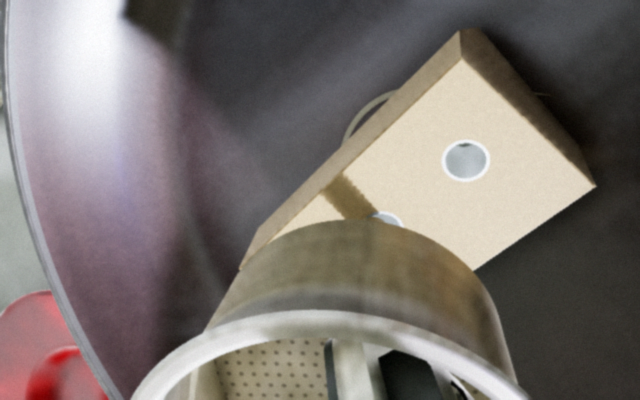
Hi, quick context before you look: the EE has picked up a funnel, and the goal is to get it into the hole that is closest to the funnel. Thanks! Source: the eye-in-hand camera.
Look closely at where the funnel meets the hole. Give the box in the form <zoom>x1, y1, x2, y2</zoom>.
<zoom>310, 180, 470, 340</zoom>
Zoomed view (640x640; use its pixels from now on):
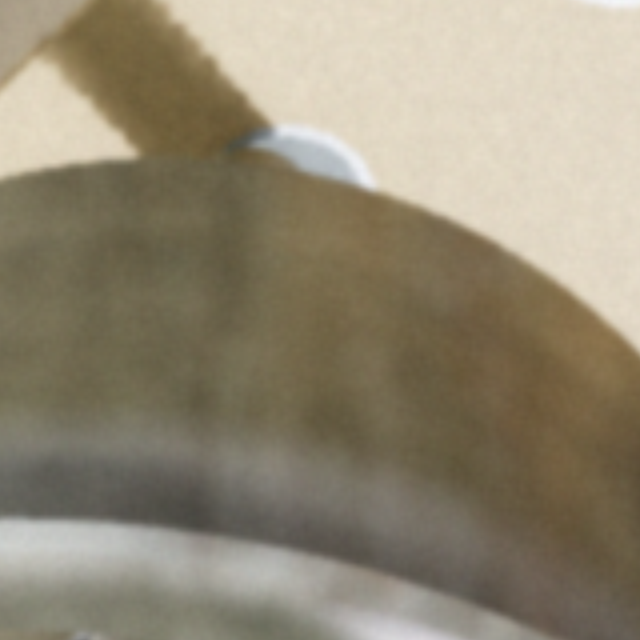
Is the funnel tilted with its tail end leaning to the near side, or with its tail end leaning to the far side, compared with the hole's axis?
near side
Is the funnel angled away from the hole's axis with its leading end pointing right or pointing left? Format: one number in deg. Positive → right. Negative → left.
-2
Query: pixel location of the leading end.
(251, 207)
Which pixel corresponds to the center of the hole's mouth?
(291, 197)
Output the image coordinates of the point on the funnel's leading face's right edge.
(317, 219)
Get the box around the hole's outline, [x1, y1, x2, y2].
[219, 136, 364, 255]
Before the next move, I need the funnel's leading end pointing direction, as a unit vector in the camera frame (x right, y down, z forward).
[0.14, -0.38, 0.91]
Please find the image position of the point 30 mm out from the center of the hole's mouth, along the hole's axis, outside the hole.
(247, 456)
